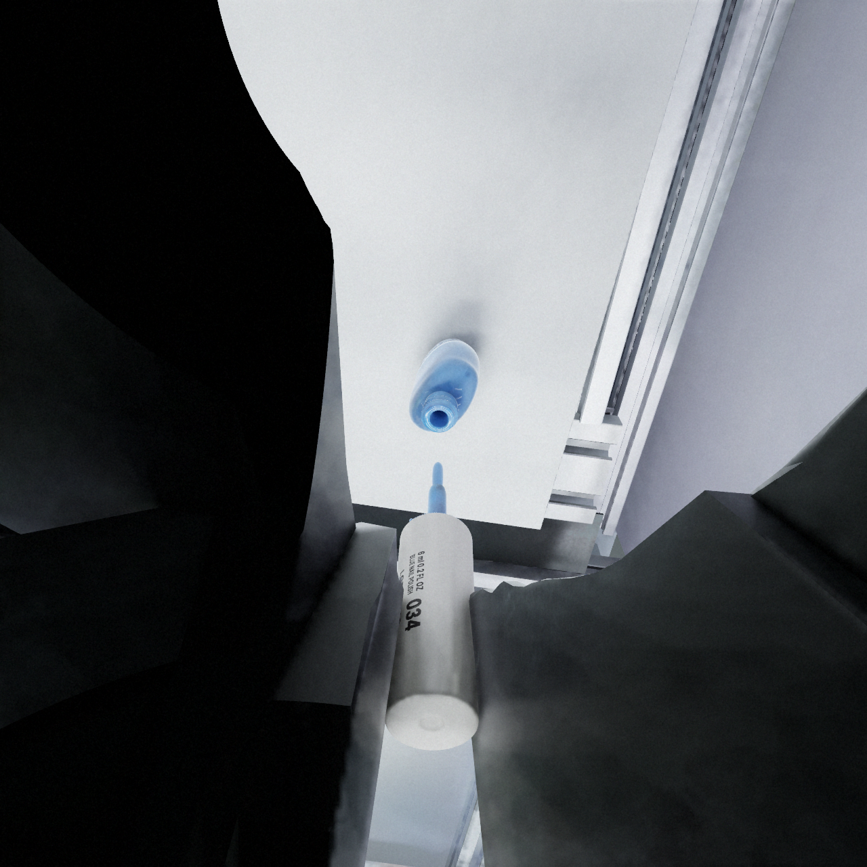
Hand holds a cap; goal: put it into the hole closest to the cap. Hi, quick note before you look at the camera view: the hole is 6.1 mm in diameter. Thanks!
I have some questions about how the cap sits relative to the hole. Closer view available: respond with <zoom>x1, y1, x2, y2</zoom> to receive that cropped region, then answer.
<zoom>340, 370, 510, 540</zoom>
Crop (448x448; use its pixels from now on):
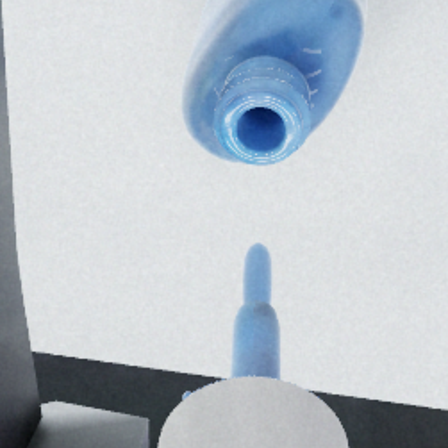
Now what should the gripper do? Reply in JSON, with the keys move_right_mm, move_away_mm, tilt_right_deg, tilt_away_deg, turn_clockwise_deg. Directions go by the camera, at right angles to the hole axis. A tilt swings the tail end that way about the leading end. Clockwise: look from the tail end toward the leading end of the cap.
{"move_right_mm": -1.9, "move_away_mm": 0.3, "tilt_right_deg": -4, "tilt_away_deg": 0, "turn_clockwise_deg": 0}
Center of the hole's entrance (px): (260, 130)
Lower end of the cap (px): (258, 247)
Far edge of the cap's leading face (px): (256, 258)
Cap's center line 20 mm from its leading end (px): (255, 355)
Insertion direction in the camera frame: [0.08, -0.46, 0.88]
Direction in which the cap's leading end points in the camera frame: [0.02, -0.47, 0.88]
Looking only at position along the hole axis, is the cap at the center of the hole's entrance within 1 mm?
No
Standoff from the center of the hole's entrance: 29.7 mm
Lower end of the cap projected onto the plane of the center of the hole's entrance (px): (275, 130)
